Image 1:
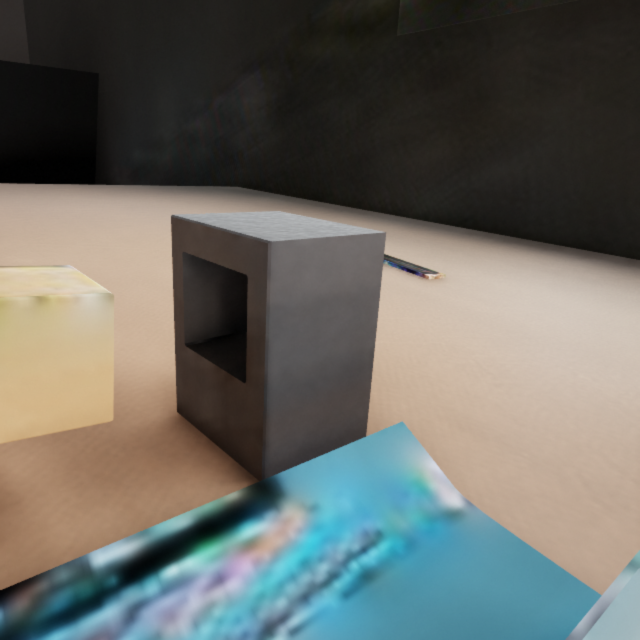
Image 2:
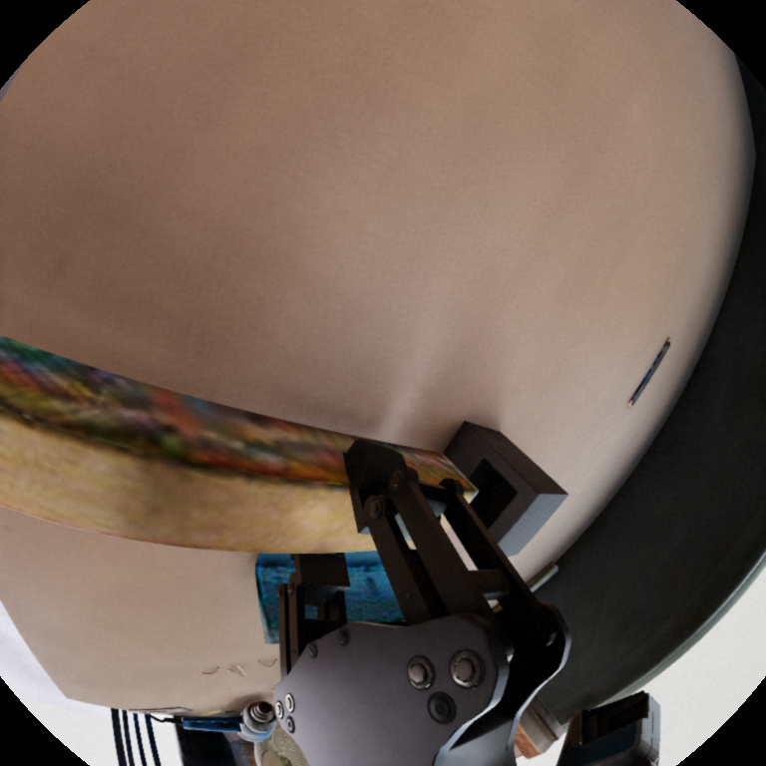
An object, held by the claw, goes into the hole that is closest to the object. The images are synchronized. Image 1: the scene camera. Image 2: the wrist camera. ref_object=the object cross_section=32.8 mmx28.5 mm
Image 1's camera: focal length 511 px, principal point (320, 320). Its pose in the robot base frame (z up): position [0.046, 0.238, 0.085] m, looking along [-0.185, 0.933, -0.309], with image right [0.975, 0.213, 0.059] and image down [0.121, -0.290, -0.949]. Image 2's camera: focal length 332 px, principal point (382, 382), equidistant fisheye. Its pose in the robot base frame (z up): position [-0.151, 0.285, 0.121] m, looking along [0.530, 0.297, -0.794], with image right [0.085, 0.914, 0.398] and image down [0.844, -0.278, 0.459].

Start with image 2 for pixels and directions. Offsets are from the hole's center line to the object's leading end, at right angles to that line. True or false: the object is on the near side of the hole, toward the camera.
False
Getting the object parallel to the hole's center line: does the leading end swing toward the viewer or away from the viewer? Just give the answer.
Toward
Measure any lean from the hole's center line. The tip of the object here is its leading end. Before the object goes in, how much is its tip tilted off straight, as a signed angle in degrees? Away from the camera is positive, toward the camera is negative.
+5°
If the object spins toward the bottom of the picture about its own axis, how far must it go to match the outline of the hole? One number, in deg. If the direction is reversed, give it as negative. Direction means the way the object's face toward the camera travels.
1
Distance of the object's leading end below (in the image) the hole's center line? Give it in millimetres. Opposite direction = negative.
0.8
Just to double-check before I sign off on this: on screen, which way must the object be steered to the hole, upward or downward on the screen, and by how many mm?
Upward, 0.8 mm
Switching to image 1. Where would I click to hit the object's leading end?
(92, 337)
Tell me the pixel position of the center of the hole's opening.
(212, 314)
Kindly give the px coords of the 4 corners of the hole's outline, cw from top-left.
(182, 251), (247, 275), (246, 384), (184, 345)
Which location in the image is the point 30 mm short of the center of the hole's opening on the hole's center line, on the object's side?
(101, 334)
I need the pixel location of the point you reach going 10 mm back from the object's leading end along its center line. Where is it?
(45, 342)
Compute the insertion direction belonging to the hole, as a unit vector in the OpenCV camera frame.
[0.75, -0.16, 0.65]
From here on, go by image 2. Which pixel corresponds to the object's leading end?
(439, 498)
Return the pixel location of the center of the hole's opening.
(481, 498)
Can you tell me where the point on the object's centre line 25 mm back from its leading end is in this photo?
(401, 496)
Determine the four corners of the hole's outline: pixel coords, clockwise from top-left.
(483, 457), (518, 492), (478, 539), (450, 502)
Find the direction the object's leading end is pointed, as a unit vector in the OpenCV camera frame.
[0.74, 0.26, 0.62]
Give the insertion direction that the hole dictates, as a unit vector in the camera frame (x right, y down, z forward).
[0.79, 0.27, 0.55]
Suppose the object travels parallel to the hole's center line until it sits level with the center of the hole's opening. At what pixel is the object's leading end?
(480, 499)
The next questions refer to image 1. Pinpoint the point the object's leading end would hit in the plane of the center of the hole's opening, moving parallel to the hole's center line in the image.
(214, 315)
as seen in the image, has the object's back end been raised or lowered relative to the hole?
it's been raised.
